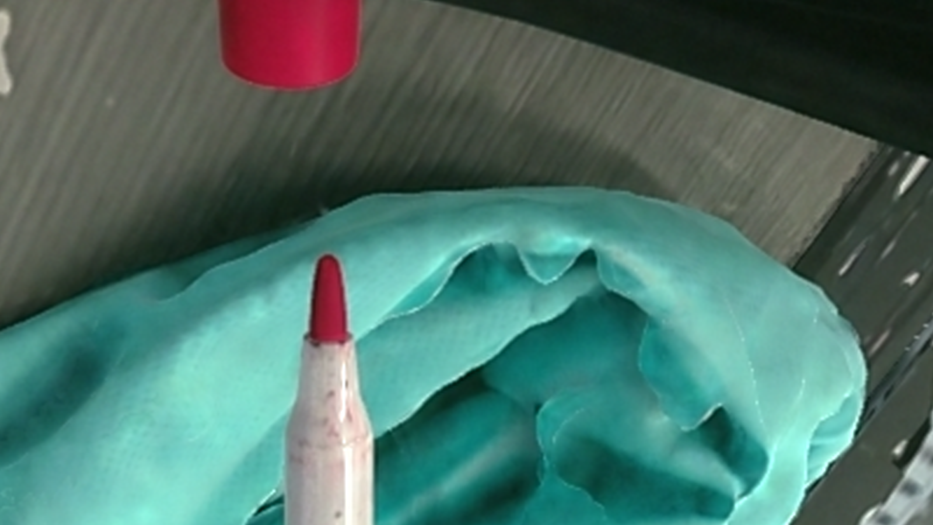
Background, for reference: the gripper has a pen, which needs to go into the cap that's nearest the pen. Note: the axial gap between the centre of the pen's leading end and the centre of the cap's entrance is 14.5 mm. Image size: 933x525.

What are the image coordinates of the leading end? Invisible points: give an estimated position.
(328, 254)
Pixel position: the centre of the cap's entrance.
(289, 59)
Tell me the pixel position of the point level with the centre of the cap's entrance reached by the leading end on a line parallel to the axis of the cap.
(331, 84)
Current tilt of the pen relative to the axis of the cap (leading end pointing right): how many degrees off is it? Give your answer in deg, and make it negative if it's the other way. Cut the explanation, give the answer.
-1
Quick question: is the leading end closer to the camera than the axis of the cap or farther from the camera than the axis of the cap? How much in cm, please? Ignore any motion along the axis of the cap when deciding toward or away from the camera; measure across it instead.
closer, 0.43 cm
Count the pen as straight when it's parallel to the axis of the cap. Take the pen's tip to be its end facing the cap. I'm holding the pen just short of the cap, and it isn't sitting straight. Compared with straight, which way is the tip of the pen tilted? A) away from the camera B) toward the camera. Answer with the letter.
A
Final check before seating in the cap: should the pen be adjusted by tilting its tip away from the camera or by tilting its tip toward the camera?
It should be adjusted by tilting its tip 15° toward the camera.
